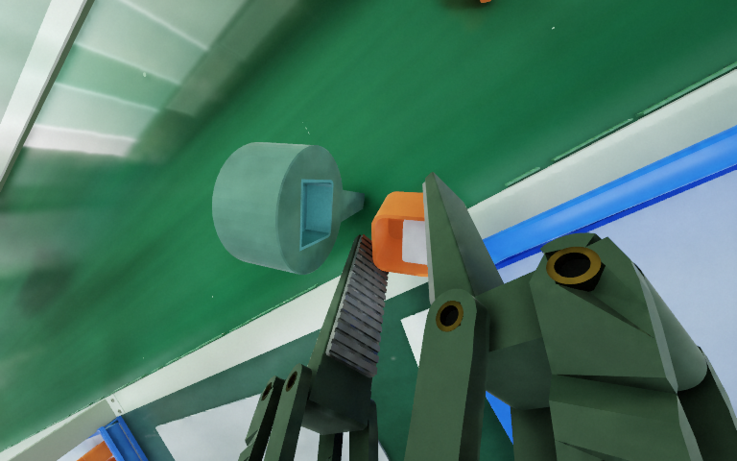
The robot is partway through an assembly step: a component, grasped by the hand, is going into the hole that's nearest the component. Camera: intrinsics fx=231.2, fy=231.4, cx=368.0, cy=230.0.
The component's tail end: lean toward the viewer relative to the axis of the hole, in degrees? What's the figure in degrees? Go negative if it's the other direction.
0
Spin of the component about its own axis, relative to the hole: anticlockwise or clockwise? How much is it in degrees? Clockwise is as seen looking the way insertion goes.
18° anticlockwise
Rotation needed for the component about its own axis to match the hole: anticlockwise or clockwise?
clockwise
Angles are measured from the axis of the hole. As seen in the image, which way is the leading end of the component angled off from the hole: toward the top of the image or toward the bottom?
bottom
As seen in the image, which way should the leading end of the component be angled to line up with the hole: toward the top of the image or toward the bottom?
top
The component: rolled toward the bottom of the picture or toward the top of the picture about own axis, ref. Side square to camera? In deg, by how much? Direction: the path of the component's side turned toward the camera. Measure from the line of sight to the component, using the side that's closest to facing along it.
30° down
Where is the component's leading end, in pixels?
(379, 228)
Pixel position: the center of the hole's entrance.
(318, 212)
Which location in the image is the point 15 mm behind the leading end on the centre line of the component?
(407, 230)
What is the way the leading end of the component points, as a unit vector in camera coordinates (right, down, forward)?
[-0.96, -0.10, 0.27]
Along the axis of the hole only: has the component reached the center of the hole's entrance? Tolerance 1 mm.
no
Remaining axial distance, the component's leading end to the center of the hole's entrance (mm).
36.7 mm
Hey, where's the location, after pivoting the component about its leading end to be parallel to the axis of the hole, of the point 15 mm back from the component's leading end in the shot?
(406, 232)
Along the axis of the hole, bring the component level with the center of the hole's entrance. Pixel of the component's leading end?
(320, 219)
